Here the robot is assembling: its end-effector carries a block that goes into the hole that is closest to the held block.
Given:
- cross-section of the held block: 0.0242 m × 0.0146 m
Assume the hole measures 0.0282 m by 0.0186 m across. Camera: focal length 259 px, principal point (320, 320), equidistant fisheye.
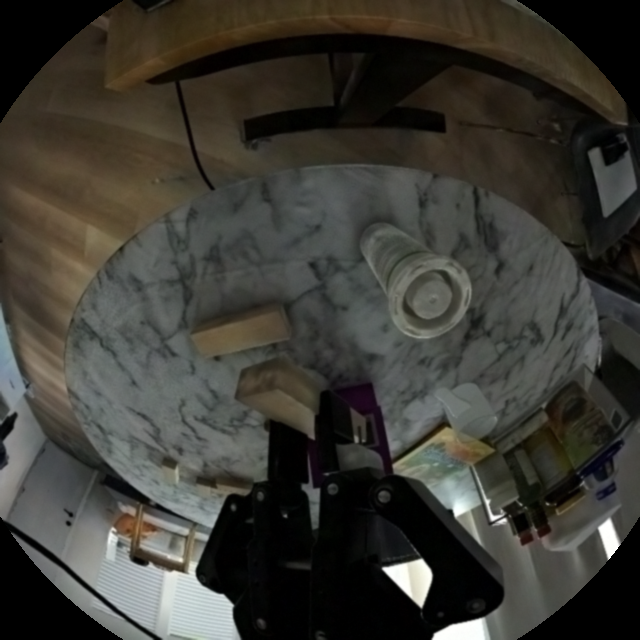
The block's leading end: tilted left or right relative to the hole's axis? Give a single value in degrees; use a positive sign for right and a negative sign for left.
22

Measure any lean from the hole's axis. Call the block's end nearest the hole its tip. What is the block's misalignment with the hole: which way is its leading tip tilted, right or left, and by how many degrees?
Right, 22 degrees

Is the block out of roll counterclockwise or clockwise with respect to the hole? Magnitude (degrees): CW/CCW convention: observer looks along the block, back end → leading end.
Clockwise, 5 degrees

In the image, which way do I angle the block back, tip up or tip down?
Tip up

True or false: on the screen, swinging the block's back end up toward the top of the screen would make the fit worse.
True
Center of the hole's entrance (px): (351, 434)
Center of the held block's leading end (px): (347, 433)
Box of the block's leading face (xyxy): [329, 418, 366, 446]
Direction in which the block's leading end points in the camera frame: [0.54, 0.59, 0.60]
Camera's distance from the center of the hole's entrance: 17.4 cm
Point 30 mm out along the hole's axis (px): (346, 432)
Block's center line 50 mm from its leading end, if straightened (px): (335, 427)
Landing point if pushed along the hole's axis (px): (350, 434)
